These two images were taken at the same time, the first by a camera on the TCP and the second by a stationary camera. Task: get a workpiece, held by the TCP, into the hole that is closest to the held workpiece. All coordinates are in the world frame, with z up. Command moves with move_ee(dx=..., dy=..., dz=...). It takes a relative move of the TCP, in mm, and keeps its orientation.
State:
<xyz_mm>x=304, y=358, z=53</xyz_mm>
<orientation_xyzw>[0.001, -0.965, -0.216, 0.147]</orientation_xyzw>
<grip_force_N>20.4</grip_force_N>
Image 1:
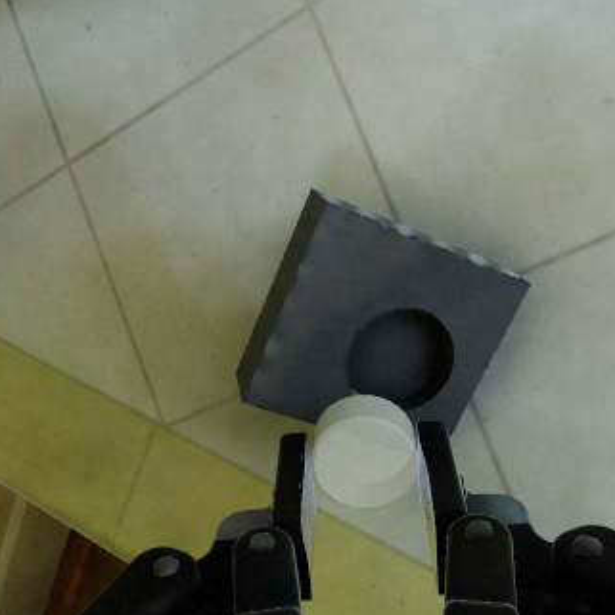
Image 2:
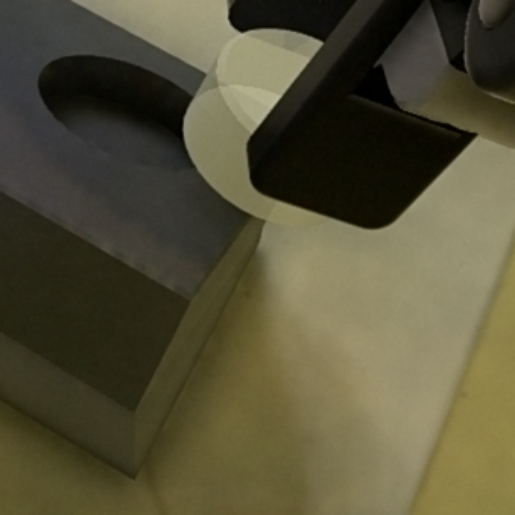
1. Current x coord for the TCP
304
